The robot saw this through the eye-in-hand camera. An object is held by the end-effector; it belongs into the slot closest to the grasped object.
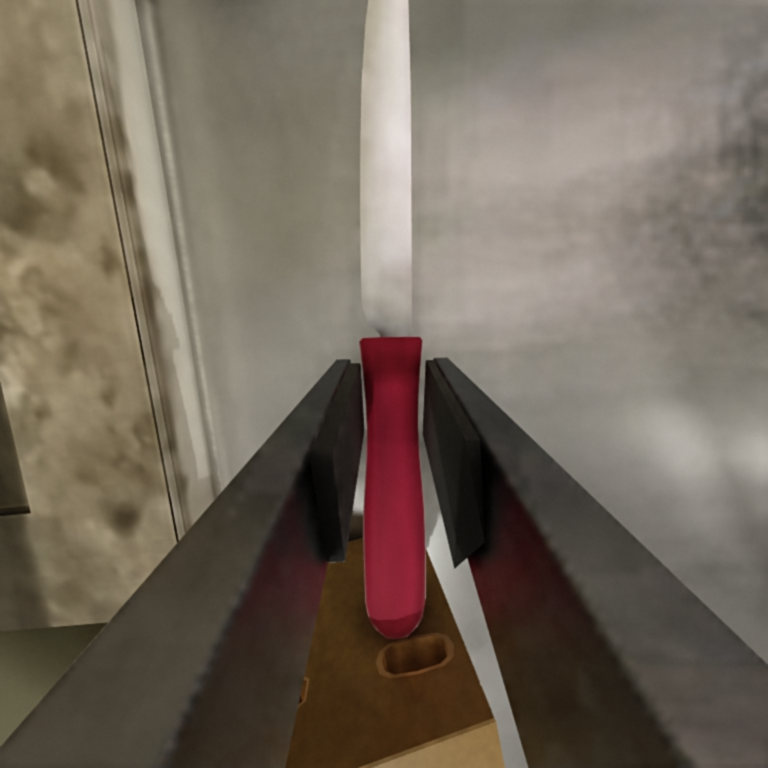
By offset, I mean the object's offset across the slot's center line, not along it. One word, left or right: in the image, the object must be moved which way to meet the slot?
right
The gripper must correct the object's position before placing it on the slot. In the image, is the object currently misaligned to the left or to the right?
To the left
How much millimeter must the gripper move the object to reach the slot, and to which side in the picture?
4.6 mm to the right
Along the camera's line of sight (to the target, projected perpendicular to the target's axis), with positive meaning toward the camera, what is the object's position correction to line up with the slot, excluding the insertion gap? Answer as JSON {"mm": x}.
{"mm": 5.0}
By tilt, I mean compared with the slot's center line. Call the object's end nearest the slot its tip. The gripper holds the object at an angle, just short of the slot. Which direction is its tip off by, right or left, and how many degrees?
Left, 10 degrees
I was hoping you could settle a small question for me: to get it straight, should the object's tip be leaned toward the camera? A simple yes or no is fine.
Yes
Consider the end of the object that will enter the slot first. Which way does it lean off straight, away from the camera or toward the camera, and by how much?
Away from the camera, 6°
